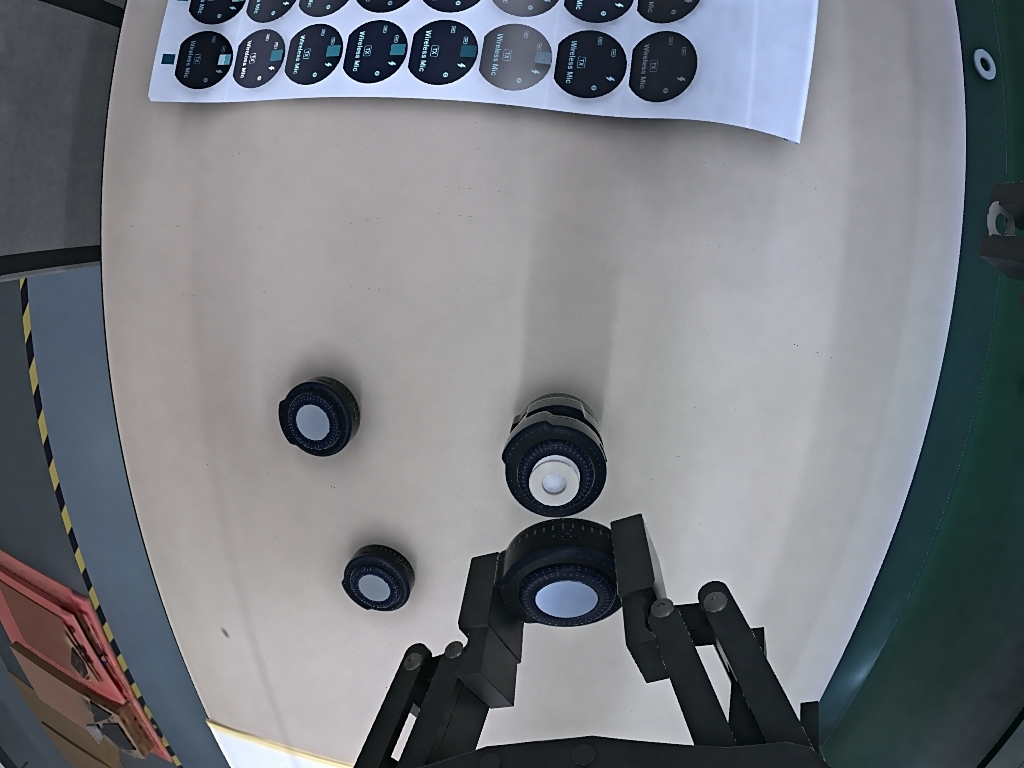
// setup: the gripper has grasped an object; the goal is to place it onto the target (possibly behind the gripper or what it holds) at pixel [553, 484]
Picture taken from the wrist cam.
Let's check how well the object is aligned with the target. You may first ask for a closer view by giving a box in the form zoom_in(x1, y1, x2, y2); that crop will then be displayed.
zoom_in(420, 380, 660, 620)
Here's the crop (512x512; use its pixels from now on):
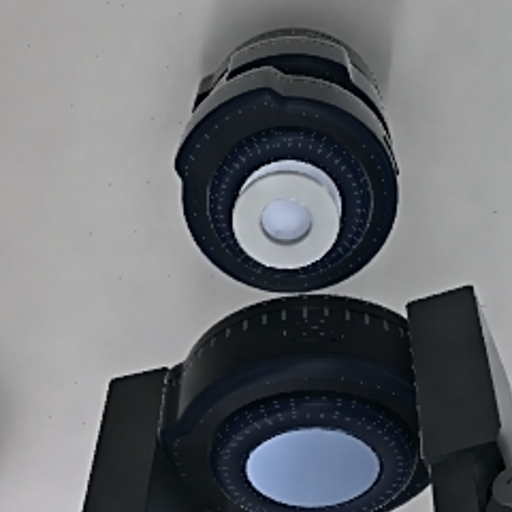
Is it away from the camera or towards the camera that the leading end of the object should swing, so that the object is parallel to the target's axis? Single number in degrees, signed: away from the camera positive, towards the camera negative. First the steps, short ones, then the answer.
If it were straight, the object would be seen about 35° from end-on
It's seen about 49° from end-on
Its rear end leans 49 - 35 = 14° away from the camera, so its leading end points towards the camera
So: 14
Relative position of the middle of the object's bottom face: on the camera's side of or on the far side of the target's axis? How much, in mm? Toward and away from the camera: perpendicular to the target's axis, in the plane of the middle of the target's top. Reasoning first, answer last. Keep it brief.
Leading end at [305, 386], target at [285, 222]
Gap along the axis ≈ 27.2 mm
Pushed straight on, it lands at [307, 271]
Its miss has a component of 48.0 px away from the camera
Scale that way ≈ 6.67 px/mm
Offset = 48.0 / 6.67 = 7.2 mm
So: 7.2 mm to the far side
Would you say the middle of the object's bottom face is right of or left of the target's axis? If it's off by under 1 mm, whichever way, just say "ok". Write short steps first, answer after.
Leading end at [305, 386], target at [285, 222]
Gap along the axis ≈ 27.2 mm
Pushed straight on, it lands at [307, 271]
Its miss has a component of 23.3 px right
Scale that way ≈ 7.56 px/mm
Offset = 23.3 / 7.56 = 3.1 mm
So: Right
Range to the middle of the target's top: 14.6 cm
